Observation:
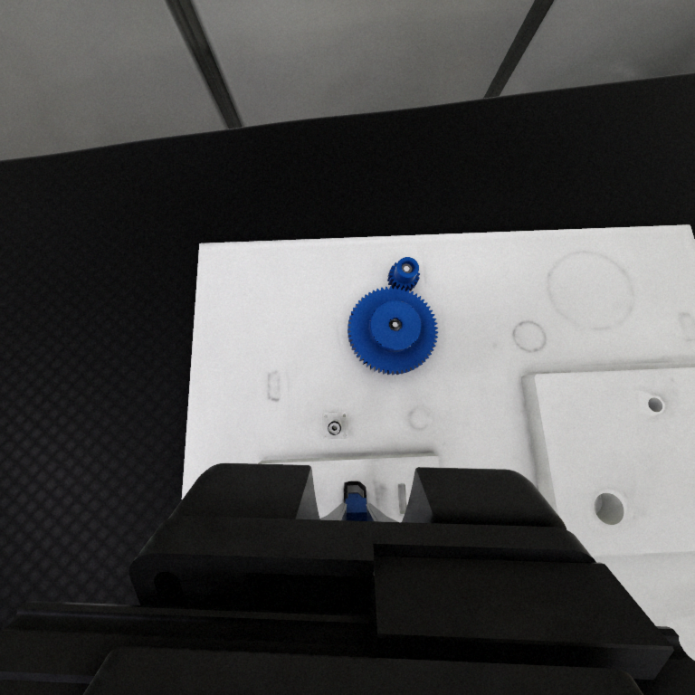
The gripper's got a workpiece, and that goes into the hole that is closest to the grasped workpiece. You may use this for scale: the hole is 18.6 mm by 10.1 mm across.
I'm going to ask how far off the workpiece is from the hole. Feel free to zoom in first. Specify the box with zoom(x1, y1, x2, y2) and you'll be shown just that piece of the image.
zoom(300, 460, 400, 560)
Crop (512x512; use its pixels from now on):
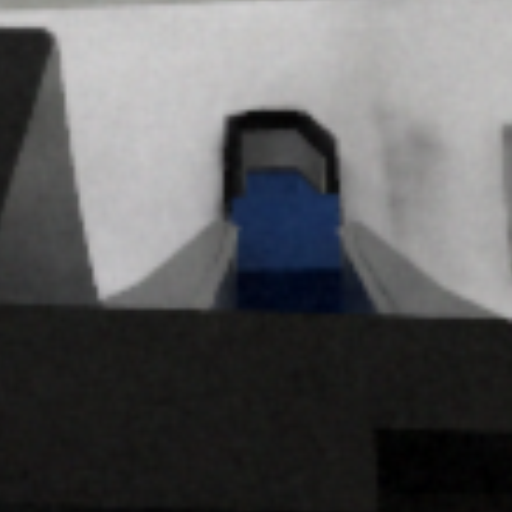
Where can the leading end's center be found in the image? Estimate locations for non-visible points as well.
[286, 245]
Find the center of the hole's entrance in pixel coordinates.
[285, 212]
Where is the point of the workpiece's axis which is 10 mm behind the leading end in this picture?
[287, 293]
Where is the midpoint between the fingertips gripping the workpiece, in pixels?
[281, 258]
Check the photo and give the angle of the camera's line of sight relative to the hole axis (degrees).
20.2
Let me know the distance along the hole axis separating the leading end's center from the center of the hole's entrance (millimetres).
4.2
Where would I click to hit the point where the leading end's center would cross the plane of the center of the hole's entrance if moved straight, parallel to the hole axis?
[285, 230]
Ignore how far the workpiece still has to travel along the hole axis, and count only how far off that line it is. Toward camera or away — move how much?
2.0 mm toward the camera.
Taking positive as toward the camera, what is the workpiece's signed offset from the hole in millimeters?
-2.0 mm
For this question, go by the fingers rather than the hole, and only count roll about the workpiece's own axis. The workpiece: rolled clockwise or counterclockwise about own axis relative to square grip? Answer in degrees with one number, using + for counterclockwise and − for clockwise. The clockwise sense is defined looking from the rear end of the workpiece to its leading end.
2.3
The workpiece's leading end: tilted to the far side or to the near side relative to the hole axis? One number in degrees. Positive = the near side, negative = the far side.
5.6
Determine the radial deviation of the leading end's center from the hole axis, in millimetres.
2.0
